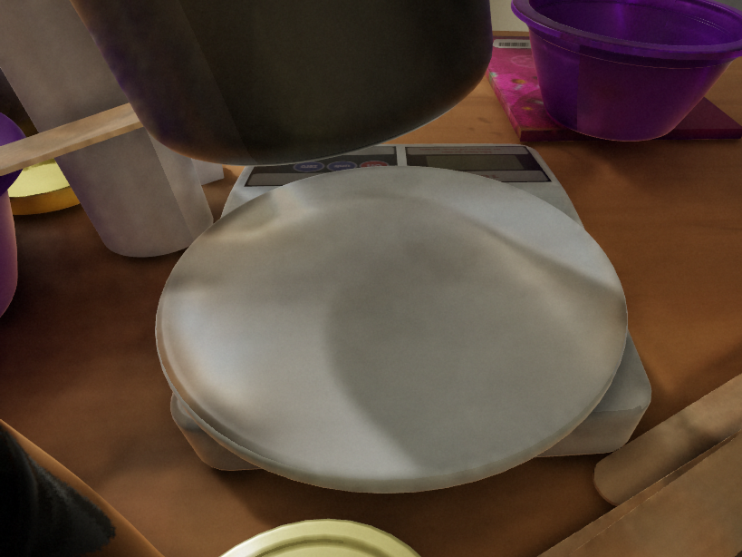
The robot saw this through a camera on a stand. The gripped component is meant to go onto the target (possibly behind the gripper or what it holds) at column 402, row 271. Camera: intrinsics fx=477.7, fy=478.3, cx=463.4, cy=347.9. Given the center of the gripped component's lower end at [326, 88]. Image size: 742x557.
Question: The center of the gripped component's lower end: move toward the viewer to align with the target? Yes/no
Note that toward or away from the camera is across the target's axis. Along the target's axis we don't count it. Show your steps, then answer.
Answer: Lower end at [326, 88], target at [402, 271]
Gap along the axis ≈ 54.5 mm
Pushed straight on, it lands at [350, 250]
Its miss has a component of 23.8 px away from the viewer
Scale that way ≈ 1.74 px/mm
Offset = 23.8 / 1.74 = 13.7 mm
Answer: Yes
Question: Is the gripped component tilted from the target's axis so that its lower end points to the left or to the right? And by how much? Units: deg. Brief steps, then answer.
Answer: Lower end at [326, 88]
10 mm back along its center line: [314, 47]
If it were straight, that would be at [321, 46]
The difference has a component of 6.7 px to the left
At about 3.96 px/mm, that's 6.7 / 3.96 = 1.7 mm
Its top leans asin(1.7 / 10) = 10° that way, so its lower end points to the right
Answer: 10 deg right
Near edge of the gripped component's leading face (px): [325, 164]
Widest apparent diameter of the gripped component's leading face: 328 px
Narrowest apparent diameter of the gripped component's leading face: 121 px
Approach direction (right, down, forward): [-0.06, 0.68, 0.74]
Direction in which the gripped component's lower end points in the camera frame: [0.11, 0.65, 0.75]
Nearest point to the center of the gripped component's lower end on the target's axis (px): [394, 107]
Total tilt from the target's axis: 10 deg
